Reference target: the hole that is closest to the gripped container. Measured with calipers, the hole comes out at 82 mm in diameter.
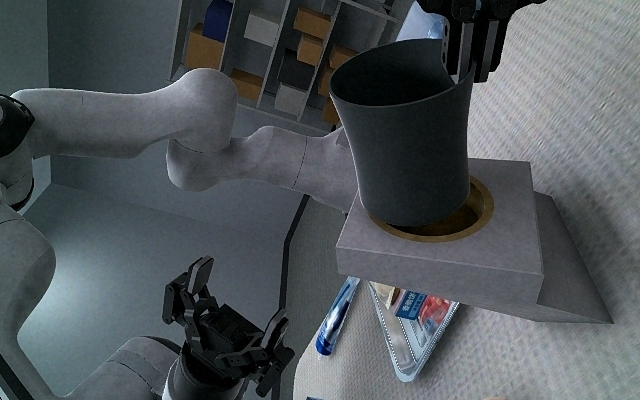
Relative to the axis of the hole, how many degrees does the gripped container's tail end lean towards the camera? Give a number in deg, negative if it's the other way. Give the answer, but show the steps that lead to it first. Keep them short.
If it were straight, the gripped container would be seen about 53° from end-on
It's seen about 50° from end-on
Its tail end leans 53 - 50 = 3° nearer to the camera, so its leading end points further from the camera
So: 3

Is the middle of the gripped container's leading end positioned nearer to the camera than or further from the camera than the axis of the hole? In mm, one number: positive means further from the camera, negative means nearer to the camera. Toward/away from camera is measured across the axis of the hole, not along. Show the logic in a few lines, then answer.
Leading end at [413, 189], hole at [427, 199]
Gap along the axis ≈ 8.1 mm
Pushed straight in, it lands at [413, 198]
Its miss has a component of 0.9 px further from the camera
Scale that way ≈ 0.8 px/mm
Offset = 0.9 / 0.8 = 1.1 mm
So: 1.1

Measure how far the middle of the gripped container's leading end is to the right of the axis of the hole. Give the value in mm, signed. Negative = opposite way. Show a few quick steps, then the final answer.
Leading end at [413, 189], hole at [427, 199]
Gap along the axis ≈ 8.1 mm
Pushed straight in, it lands at [413, 198]
Its miss has a component of 14.1 px to the left
Scale that way ≈ 1.35 px/mm
Offset = 14.1 / 1.35 = 10.4 mm
So: -10.4

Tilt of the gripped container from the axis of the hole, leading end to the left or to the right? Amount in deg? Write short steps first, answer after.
Leading end at [413, 189]
50 mm back along its center line: [406, 134]
If it were straight, that would be at [414, 131]
The difference has a component of 8.4 px to the left
At about 1.49 px/mm, that's 8.4 / 1.49 = 5.6 mm
Its tail end leans asin(5.6 / 50) = 6° that way, so its leading end points to the right
So: right, 6°
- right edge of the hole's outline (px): [484, 201]
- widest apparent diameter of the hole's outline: 112 px
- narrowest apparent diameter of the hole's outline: 67 px
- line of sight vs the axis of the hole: 52°
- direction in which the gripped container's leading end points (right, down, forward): [0.23, 0.74, 0.63]
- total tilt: 8°
